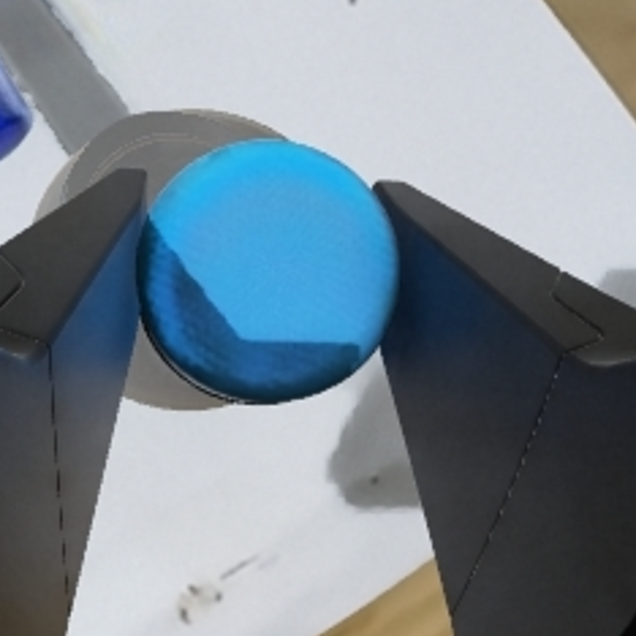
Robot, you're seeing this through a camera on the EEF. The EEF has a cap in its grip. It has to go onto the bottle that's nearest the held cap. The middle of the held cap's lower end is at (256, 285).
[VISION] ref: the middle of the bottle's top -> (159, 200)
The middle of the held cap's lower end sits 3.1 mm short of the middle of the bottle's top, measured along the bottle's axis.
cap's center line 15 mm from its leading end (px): (273, 267)
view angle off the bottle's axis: 11°
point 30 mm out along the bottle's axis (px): (139, 147)
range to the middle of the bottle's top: 11.3 cm
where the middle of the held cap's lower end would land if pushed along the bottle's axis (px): (255, 286)
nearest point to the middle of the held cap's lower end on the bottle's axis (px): (157, 195)
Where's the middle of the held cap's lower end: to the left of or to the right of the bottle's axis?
right
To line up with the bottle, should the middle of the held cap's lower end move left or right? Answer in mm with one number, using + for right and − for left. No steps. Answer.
-13.1
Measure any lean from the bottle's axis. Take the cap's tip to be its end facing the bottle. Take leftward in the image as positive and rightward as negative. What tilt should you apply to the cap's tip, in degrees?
-4°
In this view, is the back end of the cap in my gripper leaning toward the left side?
No
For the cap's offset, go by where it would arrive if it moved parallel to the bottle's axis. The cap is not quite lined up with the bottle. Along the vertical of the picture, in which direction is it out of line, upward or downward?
Downward
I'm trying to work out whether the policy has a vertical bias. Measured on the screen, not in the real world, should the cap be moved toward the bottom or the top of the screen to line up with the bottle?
Top
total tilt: 6°
